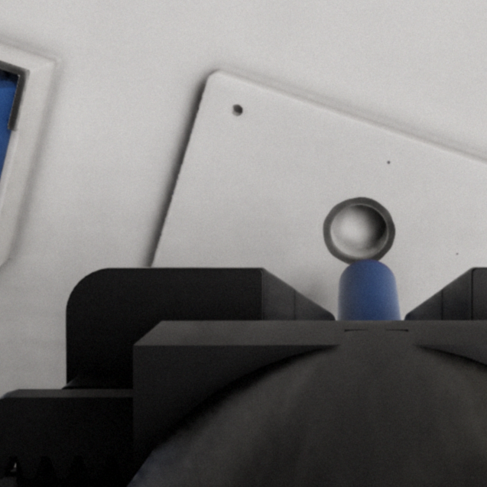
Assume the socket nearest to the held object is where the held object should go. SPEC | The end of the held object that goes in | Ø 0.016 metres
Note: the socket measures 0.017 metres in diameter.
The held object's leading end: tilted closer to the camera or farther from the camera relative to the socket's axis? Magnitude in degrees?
1.3° farther

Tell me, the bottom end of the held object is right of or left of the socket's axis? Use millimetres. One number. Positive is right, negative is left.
+2.2

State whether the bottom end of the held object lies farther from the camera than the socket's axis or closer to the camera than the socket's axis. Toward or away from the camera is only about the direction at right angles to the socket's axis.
farther

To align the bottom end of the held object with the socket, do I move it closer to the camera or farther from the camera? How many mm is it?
7.3 mm closer
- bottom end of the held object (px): [367, 285]
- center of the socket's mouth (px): [358, 231]
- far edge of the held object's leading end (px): [367, 312]
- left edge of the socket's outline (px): [330, 232]
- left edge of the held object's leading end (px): [338, 286]
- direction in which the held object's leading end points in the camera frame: [-0.03, -0.24, 0.97]
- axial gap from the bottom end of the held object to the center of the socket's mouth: 22.1 mm
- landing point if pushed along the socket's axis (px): [366, 254]
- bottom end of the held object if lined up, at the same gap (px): [359, 261]
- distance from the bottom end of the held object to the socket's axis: 7.7 mm
